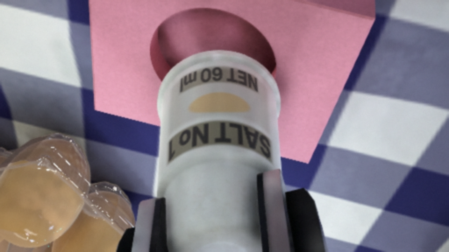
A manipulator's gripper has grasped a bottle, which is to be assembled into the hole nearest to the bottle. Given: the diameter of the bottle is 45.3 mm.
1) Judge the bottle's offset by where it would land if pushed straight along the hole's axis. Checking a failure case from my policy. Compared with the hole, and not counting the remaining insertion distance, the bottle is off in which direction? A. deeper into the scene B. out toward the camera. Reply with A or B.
A

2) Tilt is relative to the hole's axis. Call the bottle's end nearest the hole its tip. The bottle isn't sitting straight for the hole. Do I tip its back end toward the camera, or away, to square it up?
Away

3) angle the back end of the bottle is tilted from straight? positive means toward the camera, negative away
+12°

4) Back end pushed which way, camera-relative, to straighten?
Away from the camera.

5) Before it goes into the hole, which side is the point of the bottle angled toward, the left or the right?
It's angled toward the left.

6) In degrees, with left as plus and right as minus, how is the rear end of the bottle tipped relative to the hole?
-9°

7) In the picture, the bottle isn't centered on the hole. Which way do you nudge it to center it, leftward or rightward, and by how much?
Leftward, 6.7 mm

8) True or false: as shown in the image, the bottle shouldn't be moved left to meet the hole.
False
